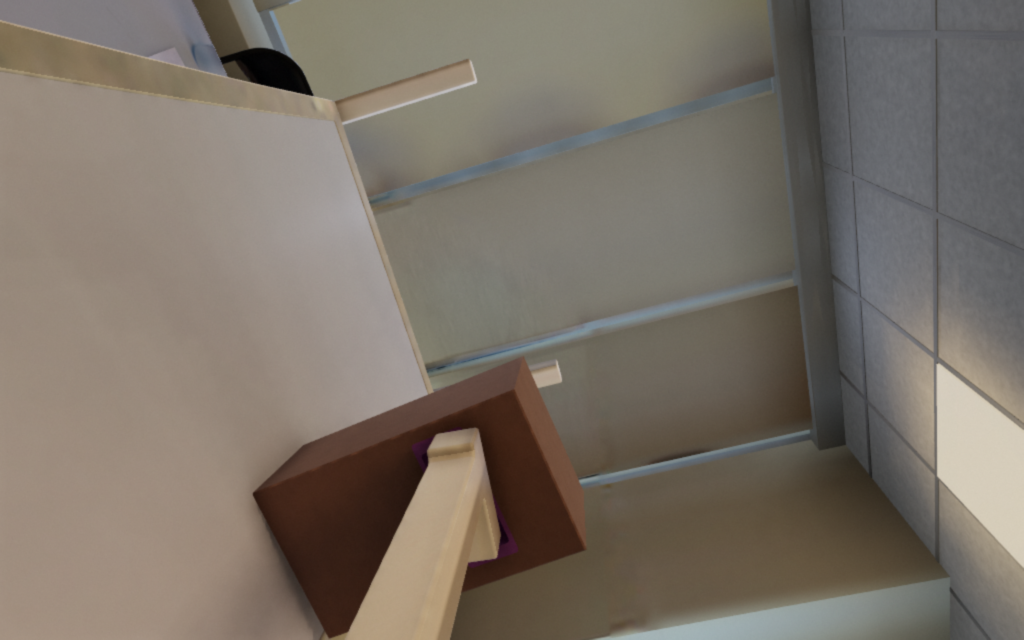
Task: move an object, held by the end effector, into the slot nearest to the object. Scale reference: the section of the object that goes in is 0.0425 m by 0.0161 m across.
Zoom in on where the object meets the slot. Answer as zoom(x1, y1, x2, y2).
zoom(290, 250, 680, 640)
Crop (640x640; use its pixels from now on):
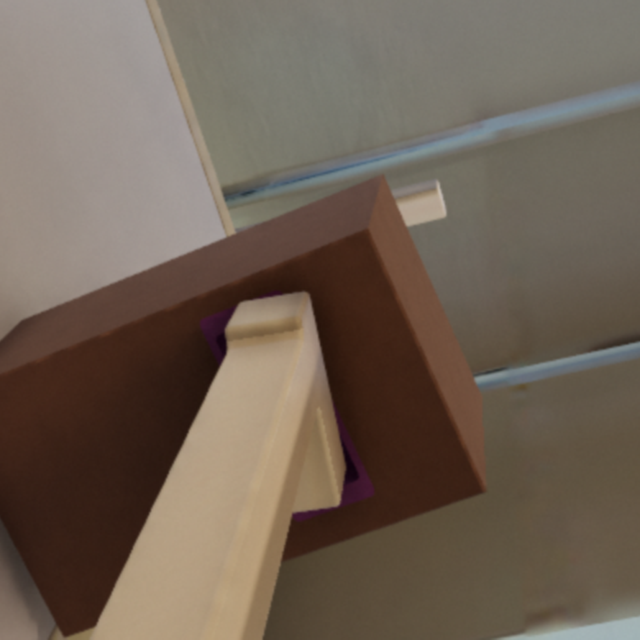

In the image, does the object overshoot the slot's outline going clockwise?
Yes.

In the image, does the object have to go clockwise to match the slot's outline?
No.

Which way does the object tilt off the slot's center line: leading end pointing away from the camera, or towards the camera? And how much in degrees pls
1° away

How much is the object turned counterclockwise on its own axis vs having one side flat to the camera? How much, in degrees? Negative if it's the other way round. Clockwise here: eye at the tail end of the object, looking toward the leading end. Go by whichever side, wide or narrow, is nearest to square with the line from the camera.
27

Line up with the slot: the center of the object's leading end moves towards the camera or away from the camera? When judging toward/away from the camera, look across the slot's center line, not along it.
Away

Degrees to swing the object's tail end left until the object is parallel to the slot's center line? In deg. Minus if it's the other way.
1

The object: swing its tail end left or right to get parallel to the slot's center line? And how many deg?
1° left

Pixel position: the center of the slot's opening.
(287, 408)

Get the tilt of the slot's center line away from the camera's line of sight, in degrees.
29

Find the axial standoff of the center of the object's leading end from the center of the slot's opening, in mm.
1.7

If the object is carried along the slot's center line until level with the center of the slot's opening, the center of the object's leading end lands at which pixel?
(294, 381)

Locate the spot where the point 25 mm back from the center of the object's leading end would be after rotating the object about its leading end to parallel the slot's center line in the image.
(273, 442)
